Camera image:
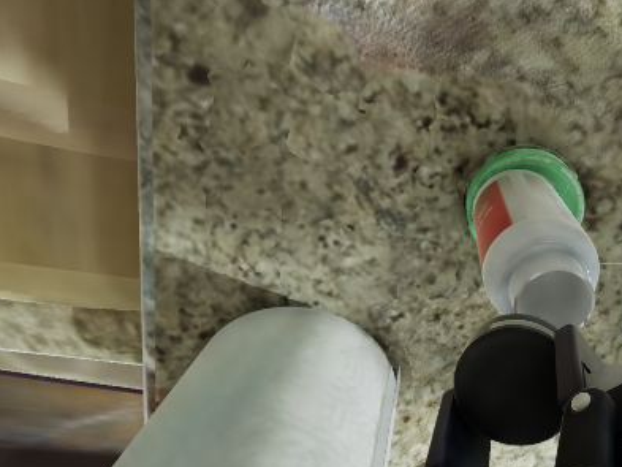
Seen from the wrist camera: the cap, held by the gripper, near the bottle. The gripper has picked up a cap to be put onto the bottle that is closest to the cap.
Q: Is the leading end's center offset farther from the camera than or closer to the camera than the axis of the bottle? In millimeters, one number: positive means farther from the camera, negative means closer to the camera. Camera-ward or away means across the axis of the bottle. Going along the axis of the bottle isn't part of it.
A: 6.0
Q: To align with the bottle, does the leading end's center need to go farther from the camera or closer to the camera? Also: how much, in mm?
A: 6.0 mm closer
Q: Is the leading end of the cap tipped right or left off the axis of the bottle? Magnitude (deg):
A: 10° right
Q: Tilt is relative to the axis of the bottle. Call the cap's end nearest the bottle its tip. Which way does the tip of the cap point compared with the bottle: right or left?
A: Right
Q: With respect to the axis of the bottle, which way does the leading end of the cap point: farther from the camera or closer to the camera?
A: farther
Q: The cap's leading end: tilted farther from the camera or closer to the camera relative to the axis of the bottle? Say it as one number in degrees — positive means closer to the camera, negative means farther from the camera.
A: -16
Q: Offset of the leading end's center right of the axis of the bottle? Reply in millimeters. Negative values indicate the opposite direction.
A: -18.9
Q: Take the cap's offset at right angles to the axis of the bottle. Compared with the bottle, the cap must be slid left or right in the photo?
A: Right
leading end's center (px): (519, 368)
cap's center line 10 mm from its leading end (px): (516, 383)
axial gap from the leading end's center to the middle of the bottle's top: 20.7 mm
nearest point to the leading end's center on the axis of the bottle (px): (568, 338)
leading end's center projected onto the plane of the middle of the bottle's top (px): (511, 332)
